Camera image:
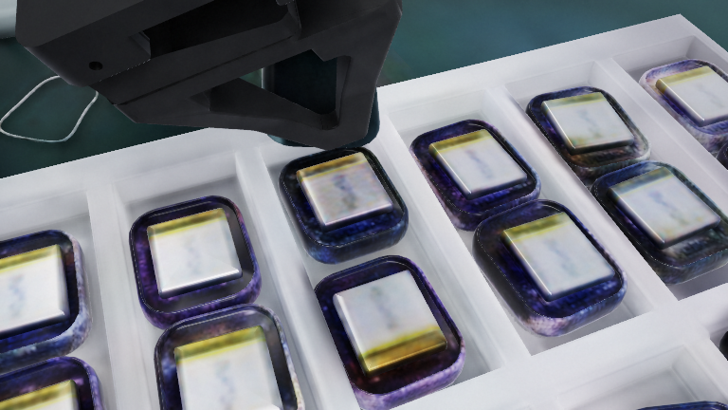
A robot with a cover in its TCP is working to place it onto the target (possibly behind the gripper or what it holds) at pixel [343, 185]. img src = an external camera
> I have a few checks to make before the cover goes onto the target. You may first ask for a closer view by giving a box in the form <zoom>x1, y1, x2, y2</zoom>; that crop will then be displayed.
<zoom>170, 0, 450, 280</zoom>
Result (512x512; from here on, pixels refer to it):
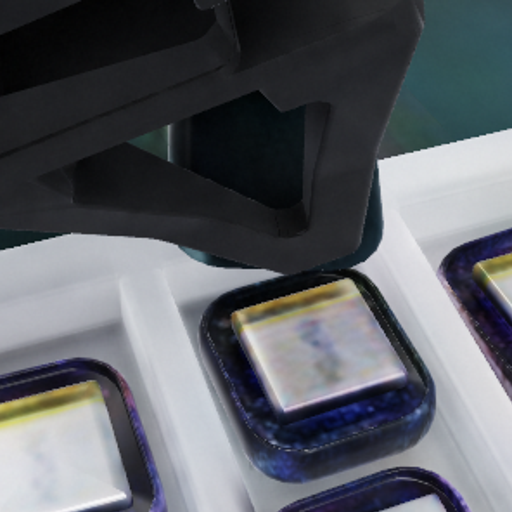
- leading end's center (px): (274, 166)
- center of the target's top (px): (317, 339)
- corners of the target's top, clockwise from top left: (228, 309), (351, 273), (410, 371), (279, 412)
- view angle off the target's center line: 43.6 degrees
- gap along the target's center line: 0.0322 m
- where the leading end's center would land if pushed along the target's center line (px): (281, 292)
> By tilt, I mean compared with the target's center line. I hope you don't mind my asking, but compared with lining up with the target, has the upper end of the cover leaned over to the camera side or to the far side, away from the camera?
Camera side
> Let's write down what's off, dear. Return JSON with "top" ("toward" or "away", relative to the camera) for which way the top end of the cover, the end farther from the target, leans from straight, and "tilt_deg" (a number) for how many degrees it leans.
{"top": "toward", "tilt_deg": 12.1}
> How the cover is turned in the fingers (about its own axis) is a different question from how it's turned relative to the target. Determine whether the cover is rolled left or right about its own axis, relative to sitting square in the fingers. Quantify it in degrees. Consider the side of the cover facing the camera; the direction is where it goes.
left, 7.8 degrees
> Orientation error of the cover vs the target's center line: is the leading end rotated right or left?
left
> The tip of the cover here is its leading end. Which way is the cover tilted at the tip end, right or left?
Left
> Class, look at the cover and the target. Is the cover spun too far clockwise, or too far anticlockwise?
clockwise
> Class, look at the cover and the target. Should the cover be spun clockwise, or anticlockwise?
anticlockwise
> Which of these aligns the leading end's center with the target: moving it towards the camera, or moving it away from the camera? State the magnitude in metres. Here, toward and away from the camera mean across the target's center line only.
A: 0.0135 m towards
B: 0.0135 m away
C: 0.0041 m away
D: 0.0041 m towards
A
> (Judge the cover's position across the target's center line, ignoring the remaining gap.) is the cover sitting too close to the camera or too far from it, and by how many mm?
too far from the camera, 13.5 mm
